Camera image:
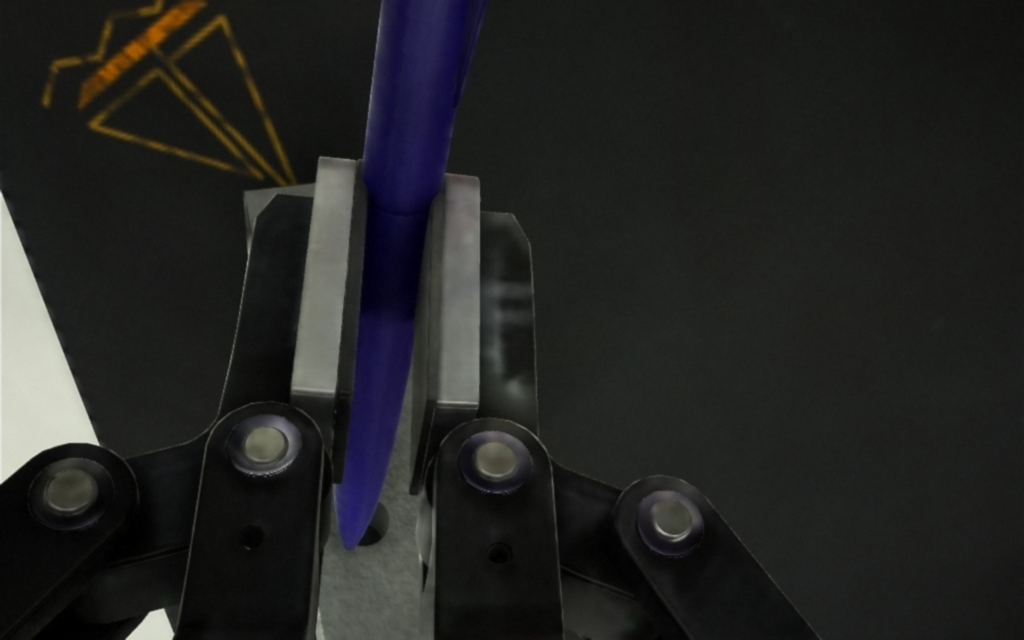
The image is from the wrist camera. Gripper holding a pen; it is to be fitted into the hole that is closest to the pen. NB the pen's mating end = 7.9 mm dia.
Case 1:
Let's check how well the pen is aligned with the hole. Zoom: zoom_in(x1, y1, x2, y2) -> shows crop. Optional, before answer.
zoom_in(220, 400, 460, 640)
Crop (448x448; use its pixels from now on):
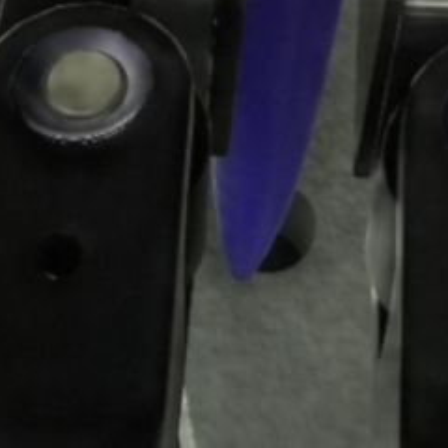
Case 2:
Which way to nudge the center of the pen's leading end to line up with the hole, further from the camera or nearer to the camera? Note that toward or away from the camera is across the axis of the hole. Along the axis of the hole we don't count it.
Further
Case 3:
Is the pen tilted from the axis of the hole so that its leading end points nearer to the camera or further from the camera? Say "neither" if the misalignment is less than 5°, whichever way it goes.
Nearer
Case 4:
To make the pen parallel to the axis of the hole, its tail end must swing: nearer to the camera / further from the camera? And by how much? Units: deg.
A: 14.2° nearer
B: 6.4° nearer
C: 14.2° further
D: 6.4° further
A
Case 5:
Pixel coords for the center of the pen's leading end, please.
(241, 270)
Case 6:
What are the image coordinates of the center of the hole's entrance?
(268, 225)
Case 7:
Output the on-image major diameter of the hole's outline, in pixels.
96 px
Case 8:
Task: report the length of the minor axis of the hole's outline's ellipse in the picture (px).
92 px
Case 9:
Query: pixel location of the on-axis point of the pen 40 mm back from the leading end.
(277, 28)
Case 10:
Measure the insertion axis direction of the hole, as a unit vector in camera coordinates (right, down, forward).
[-0.17, 0.47, 0.87]
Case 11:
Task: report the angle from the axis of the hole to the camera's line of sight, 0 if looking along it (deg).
17.6°
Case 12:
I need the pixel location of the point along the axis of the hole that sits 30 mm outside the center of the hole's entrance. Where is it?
(286, 123)
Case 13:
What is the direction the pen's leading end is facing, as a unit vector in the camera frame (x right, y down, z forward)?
[-0.18, 0.67, 0.72]
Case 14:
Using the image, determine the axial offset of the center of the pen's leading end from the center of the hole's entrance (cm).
0.30 cm
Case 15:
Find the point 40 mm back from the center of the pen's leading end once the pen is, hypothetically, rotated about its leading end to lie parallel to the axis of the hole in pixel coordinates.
(262, 131)
